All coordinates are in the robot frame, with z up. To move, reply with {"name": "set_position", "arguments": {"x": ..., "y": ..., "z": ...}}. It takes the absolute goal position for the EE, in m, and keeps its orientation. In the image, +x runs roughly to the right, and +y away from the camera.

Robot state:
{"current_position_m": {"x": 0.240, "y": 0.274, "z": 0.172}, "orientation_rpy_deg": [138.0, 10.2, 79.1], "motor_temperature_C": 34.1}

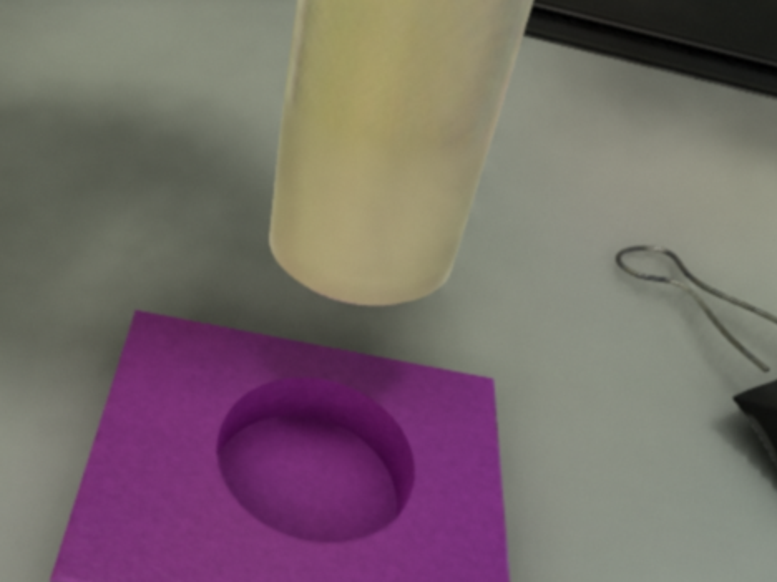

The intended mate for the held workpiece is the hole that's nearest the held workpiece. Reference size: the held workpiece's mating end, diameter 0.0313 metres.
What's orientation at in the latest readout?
[138.0, 10.2, 79.1]
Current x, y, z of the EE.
{"x": 0.240, "y": 0.274, "z": 0.172}
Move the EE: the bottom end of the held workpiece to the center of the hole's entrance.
{"name": "set_position", "arguments": {"x": 0.240, "y": 0.250, "z": 0.148}}
